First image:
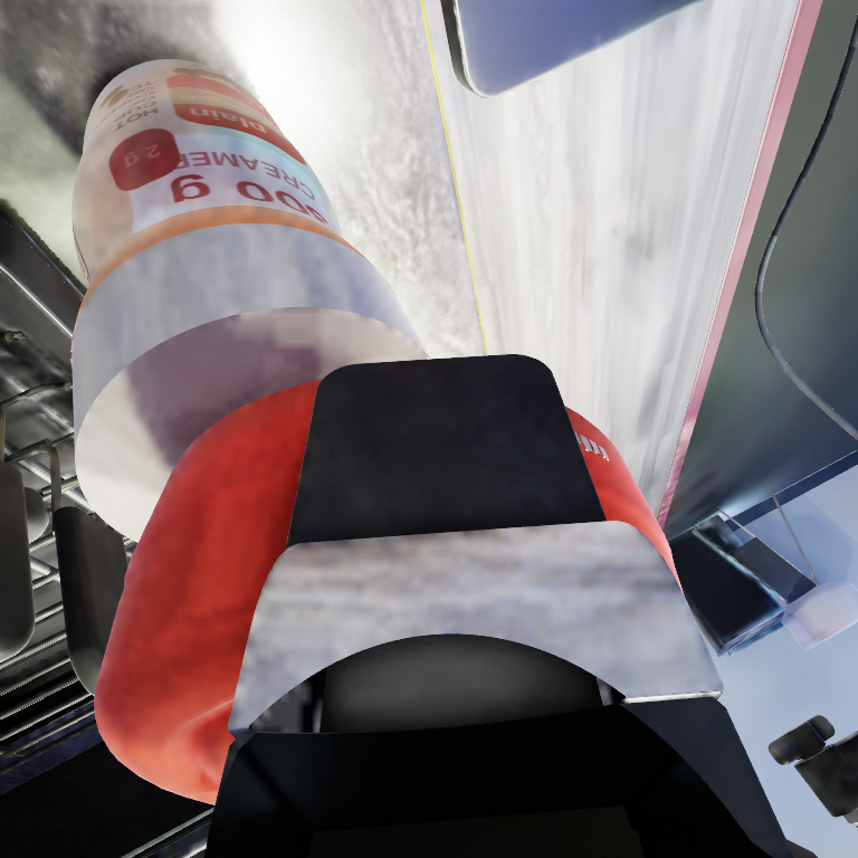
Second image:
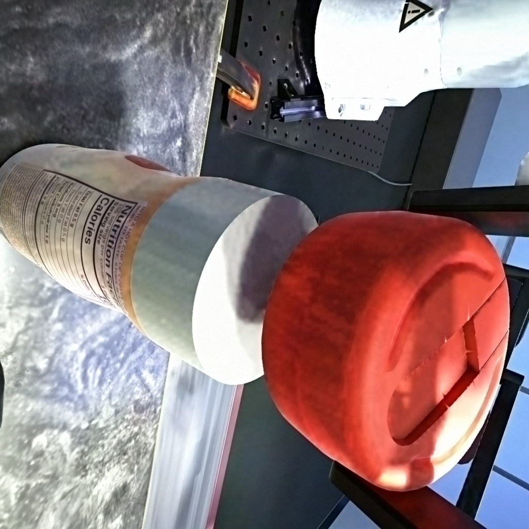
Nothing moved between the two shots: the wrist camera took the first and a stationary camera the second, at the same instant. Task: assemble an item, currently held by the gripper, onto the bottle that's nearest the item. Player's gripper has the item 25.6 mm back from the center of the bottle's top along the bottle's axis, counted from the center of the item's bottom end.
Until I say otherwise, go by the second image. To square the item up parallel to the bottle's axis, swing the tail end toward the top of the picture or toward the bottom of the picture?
Down
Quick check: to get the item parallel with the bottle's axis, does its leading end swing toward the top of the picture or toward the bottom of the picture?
Up
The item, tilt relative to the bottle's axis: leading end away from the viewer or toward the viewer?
Away
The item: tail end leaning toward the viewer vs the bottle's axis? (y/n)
Yes
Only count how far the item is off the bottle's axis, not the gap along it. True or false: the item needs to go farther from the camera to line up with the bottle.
False
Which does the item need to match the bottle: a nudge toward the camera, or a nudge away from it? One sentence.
It needs a nudge toward the camera.
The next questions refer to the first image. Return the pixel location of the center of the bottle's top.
(288,457)
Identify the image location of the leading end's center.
(406,542)
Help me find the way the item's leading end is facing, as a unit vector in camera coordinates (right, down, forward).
[-0.06, -0.67, 0.74]
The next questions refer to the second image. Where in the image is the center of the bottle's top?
(271,293)
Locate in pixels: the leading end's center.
(354,326)
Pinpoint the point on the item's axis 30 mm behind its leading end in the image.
(443,359)
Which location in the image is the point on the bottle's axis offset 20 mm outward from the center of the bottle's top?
(322,315)
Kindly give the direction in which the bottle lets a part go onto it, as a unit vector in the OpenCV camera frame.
[-0.76, -0.29, 0.58]
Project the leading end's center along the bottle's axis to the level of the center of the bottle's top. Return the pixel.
(291,299)
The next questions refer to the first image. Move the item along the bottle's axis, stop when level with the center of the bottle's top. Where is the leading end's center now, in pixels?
(359,438)
